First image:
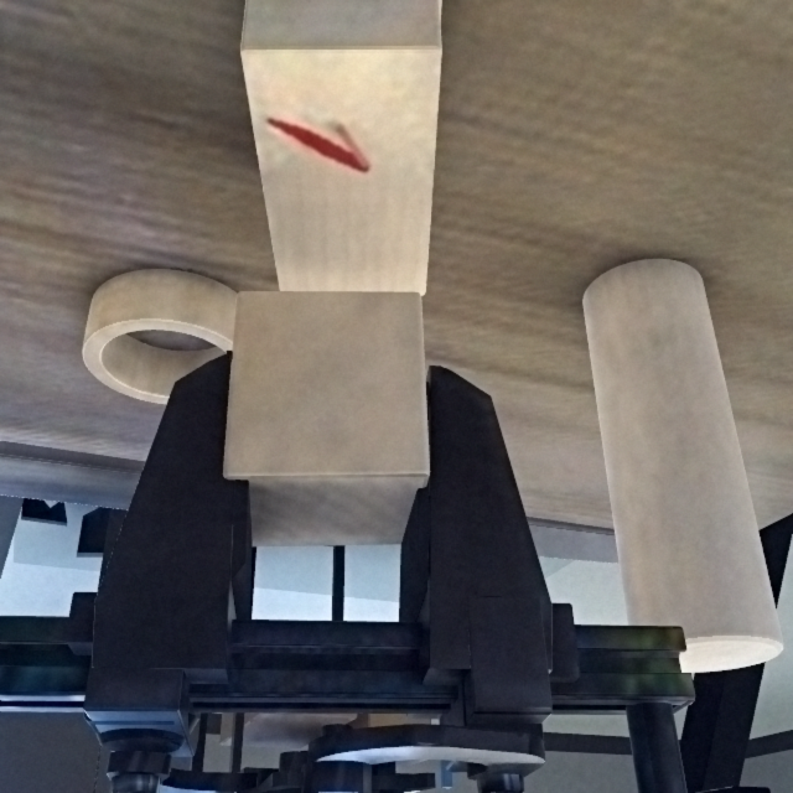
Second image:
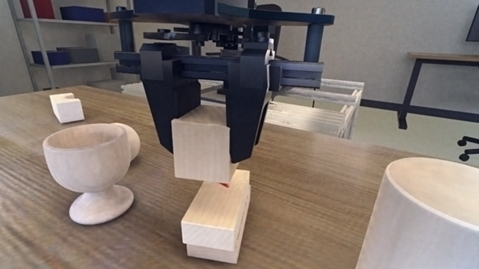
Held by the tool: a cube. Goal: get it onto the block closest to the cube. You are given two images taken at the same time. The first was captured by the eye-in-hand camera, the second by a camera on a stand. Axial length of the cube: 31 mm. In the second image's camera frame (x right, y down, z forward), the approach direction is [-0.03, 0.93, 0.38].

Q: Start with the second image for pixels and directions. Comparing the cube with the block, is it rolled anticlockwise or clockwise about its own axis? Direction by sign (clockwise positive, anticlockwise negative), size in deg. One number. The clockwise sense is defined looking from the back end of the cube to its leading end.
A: 3
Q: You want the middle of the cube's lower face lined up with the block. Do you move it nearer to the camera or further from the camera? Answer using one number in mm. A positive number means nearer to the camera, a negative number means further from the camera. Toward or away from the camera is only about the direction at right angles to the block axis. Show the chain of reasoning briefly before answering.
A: The second image: leading end at [210, 167], block at [221, 191]
The first image: leading end at [328, 341], block at [348, 194]
Let g be the gap along the axis, d the offset away from the second image's camera, and s the offset to the right in the second image
s ≈ -5.8 mm
In the second image it looks 13.5 mm out along the axis: 0.81 g + 0.58 d + 0.01 s = 13.5
In the first image it looks 24.1 mm out along the axis: 0.74 g - 0.64 d - 0.21 s = 24.1
Solving: g = 23.2 mm, d = -9.0 mm
So: -9.0
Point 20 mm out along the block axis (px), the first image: [346, 289]
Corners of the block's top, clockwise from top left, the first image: [237, 47], [444, 48], [426, 297], [279, 297]
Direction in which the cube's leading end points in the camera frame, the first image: [-0.01, -0.87, 0.49]
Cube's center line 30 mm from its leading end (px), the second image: [209, 115]
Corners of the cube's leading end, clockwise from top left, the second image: [197, 152], [241, 157], [228, 185], [174, 177]
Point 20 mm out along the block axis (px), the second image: [220, 163]
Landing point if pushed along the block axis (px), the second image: [211, 201]
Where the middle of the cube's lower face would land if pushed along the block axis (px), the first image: [332, 232]
